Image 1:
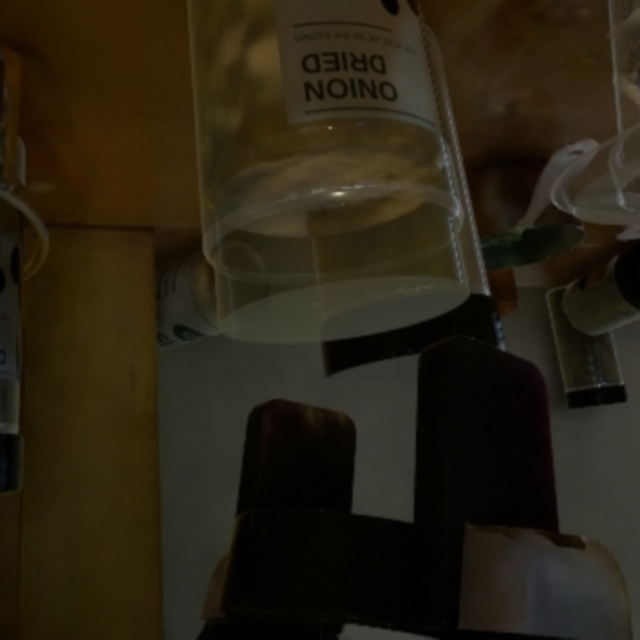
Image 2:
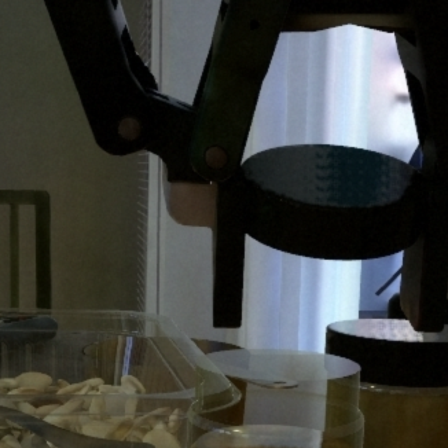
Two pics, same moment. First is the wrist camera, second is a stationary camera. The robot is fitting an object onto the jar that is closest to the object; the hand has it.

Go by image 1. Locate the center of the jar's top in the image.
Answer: [346, 315]
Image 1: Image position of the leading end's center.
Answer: [374, 542]
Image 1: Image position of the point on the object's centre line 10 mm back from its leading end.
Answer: [365, 614]
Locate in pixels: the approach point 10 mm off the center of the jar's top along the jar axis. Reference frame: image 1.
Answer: [354, 380]
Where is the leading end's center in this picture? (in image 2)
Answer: [327, 221]
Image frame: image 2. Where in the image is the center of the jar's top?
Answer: [277, 362]
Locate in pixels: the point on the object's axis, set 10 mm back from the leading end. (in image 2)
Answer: [331, 183]
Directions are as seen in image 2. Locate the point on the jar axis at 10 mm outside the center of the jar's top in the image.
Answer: [279, 321]
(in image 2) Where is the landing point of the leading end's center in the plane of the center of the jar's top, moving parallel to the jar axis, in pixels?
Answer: [320, 357]
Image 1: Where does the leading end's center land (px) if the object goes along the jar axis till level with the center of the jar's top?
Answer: [346, 332]
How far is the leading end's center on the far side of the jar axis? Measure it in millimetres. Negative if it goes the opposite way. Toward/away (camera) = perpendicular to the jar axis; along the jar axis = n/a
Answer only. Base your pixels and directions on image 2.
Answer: 9.9
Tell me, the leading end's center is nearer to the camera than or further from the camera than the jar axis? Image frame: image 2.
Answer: further
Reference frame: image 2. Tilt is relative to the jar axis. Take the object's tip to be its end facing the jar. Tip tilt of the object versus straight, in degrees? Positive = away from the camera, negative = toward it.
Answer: +20.4°
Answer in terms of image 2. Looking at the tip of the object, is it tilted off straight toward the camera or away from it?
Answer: Away
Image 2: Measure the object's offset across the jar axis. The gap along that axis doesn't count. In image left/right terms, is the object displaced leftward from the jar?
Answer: No
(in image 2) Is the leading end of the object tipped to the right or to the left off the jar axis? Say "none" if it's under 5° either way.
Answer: none
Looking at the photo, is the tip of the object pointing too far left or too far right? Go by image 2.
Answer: It's pointing too far left.
